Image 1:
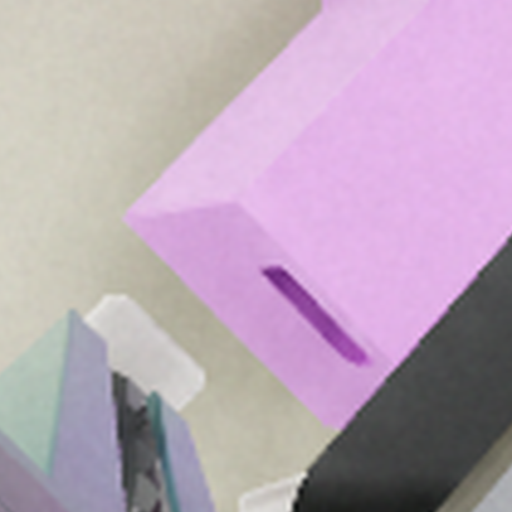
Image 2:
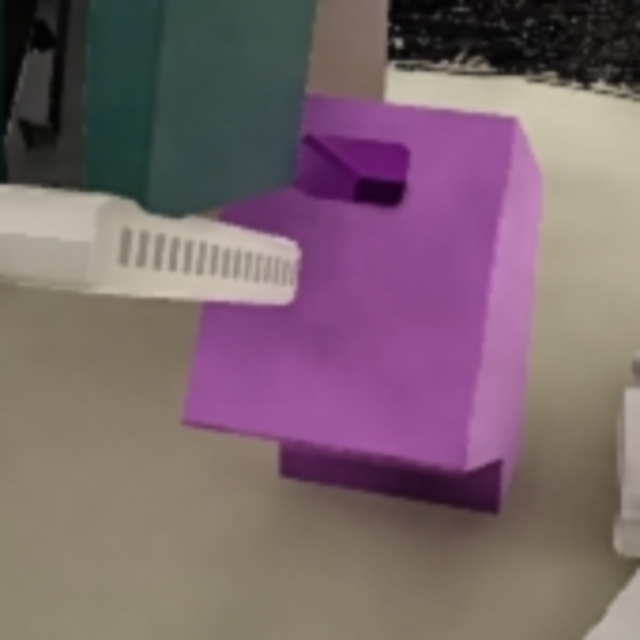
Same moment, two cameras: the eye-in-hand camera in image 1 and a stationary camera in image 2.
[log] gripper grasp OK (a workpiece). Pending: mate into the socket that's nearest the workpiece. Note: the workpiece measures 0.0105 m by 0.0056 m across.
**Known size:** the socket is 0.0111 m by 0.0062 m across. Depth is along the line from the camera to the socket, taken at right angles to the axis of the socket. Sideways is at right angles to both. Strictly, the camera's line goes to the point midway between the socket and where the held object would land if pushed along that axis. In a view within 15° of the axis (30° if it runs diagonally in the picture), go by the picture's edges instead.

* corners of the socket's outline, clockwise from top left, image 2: x=301, y=132, x=412, y=144, x=402, y=208, x=290, y=194
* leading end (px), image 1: x=161, y=334
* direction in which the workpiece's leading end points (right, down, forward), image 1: [0.69, -0.72, 0.05]

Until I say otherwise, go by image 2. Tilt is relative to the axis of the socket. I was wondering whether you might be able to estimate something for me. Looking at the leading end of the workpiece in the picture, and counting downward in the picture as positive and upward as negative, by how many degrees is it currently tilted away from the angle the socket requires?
-3.8°

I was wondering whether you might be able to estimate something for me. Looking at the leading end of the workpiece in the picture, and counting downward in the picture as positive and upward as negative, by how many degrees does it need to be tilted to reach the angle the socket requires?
+3.8°
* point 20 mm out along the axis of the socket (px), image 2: x=277, y=110
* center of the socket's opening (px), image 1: x=317, y=316

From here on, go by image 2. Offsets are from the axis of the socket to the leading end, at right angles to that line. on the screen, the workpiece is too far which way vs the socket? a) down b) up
a

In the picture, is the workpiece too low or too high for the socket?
It's too low in the picture.
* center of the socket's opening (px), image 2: x=351, y=169
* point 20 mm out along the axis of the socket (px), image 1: x=144, y=499
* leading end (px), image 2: x=244, y=268
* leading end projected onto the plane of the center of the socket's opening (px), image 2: x=275, y=279
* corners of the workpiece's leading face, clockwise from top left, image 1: x=111, y=289, x=123, y=291, x=213, y=379, x=197, y=375
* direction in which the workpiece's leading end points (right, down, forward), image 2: [0.15, 0.06, 0.99]

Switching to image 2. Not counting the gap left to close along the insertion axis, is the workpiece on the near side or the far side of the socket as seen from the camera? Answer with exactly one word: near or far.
far

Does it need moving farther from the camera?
No.
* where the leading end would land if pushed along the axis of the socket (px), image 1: x=223, y=269

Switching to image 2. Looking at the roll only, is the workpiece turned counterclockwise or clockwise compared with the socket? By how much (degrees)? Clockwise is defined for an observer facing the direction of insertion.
1.8 degrees counterclockwise

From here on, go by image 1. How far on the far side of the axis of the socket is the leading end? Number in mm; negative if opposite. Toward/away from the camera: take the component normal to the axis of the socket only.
9.7
